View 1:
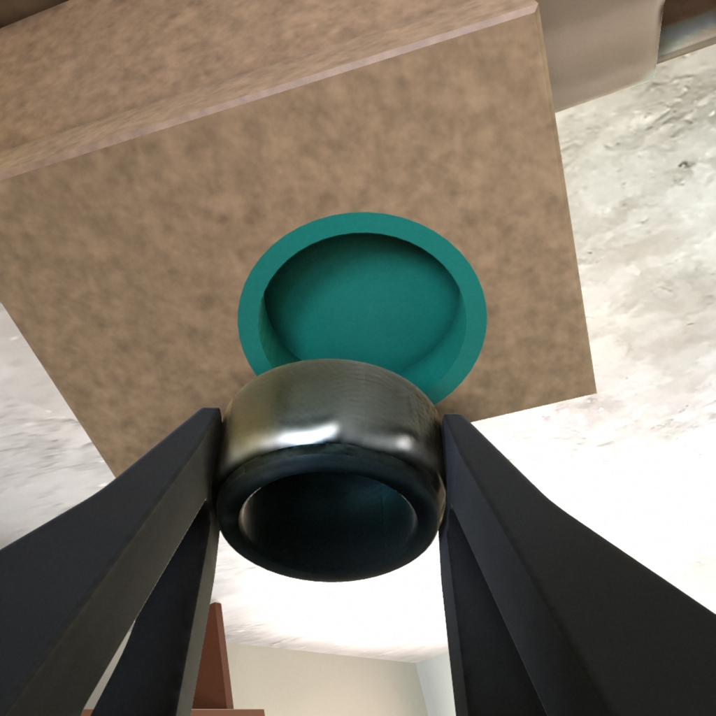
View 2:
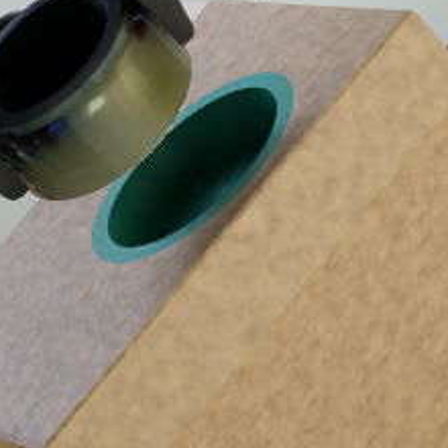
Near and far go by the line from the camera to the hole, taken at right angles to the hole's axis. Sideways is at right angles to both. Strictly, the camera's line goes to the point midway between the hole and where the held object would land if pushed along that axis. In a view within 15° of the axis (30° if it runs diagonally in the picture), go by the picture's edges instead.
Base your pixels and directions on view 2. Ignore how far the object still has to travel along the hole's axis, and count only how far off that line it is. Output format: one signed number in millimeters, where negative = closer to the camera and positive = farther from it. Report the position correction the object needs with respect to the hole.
7.9

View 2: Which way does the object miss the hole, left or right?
left

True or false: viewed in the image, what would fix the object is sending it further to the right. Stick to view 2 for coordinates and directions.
True

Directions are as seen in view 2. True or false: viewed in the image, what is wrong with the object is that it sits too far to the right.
False

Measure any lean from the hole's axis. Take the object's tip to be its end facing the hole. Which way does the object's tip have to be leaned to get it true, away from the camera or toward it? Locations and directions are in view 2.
Toward

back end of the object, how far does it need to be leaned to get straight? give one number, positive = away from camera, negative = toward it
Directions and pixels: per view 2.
+9°

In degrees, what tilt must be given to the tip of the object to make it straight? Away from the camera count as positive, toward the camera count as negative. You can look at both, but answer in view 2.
-9°
